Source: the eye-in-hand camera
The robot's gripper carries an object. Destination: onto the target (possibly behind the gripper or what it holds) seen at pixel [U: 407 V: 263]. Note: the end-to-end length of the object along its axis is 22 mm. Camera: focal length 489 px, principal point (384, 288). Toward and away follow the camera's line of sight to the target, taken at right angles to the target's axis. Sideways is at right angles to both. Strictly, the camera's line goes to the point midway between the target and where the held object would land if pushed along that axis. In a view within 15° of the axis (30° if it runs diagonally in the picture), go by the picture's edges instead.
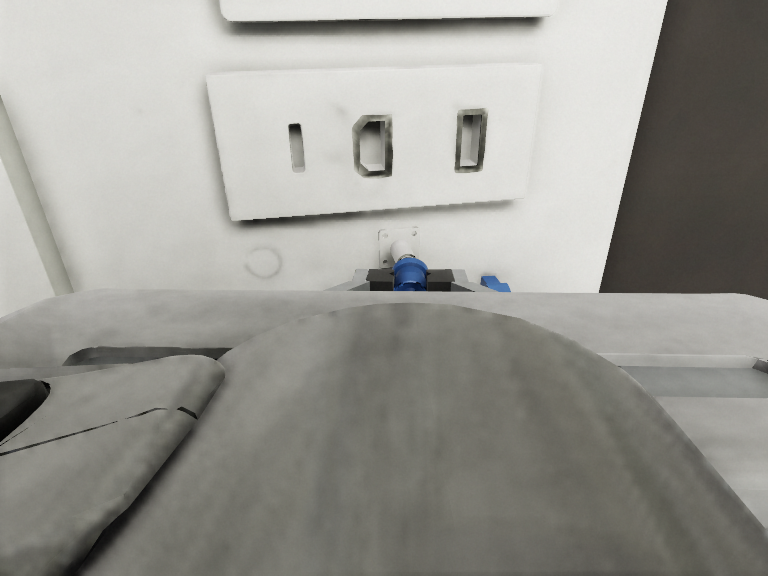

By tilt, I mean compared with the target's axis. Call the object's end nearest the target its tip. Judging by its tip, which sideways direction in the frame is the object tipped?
Right

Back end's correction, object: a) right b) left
a

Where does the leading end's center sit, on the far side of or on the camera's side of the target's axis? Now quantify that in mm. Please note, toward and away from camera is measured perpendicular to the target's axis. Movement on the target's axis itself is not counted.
2.5 mm to the far side

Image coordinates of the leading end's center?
(410, 272)

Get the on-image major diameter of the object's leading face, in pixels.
37

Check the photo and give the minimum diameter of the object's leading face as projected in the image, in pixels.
30

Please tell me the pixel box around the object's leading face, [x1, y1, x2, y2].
[391, 256, 428, 286]

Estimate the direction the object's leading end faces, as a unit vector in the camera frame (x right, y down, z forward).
[0.04, -0.61, 0.79]

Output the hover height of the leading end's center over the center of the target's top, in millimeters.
2.5

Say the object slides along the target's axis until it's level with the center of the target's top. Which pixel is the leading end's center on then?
(408, 269)

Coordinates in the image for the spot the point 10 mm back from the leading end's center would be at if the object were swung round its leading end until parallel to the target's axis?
(416, 284)
